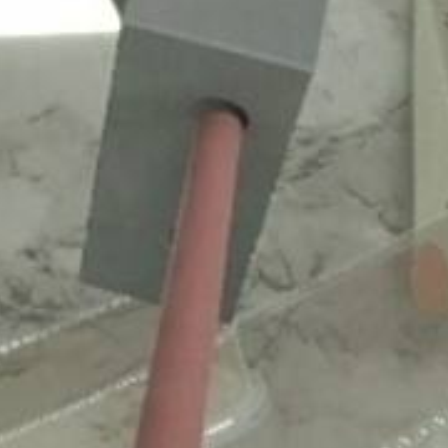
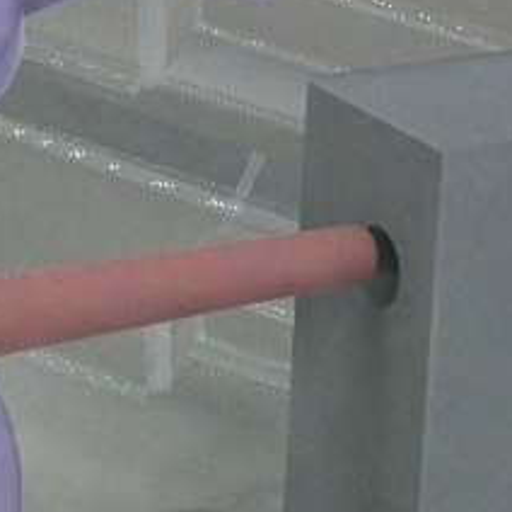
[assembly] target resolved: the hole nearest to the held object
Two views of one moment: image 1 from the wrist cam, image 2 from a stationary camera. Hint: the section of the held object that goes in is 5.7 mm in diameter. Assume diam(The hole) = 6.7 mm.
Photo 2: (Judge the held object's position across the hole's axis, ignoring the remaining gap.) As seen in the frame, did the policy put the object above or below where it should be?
Above
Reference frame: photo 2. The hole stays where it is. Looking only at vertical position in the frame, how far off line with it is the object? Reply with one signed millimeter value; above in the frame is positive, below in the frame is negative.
+1.4 mm
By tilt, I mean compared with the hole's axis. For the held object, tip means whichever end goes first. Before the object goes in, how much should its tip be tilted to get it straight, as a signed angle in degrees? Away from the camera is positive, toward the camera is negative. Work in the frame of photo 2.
-3°
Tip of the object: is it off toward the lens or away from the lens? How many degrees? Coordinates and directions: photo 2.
Away from the lens, 3°
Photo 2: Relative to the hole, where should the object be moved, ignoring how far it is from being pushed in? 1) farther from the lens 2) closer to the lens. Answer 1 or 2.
1
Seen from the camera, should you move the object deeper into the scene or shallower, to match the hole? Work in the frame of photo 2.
Deeper
